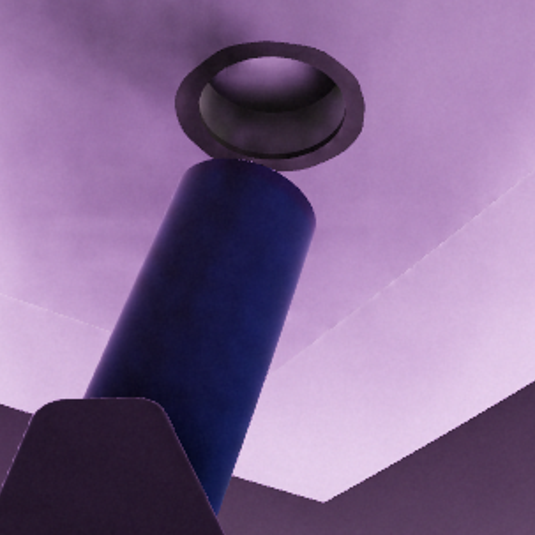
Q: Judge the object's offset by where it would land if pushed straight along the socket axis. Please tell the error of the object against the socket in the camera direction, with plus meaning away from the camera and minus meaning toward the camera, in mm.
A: +2.5 mm

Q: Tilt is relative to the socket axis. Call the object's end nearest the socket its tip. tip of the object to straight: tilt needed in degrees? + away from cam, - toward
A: -2°

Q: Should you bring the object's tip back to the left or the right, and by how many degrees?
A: The left, 15°

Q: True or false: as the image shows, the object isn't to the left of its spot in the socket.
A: False
